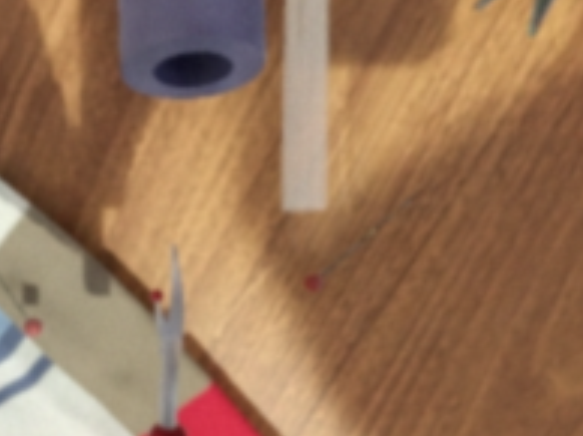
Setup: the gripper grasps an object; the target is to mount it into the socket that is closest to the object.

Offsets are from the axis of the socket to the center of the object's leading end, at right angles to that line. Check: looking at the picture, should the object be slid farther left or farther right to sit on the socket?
Farther right
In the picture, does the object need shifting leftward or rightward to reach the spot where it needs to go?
It needs shifting rightward.
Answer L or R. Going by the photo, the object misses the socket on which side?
L
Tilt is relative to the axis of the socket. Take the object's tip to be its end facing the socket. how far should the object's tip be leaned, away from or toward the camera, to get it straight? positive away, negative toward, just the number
+14°
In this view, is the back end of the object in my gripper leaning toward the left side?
Yes
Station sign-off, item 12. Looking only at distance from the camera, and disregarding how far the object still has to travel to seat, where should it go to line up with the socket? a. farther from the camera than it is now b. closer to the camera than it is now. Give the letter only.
a
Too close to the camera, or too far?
Too close.
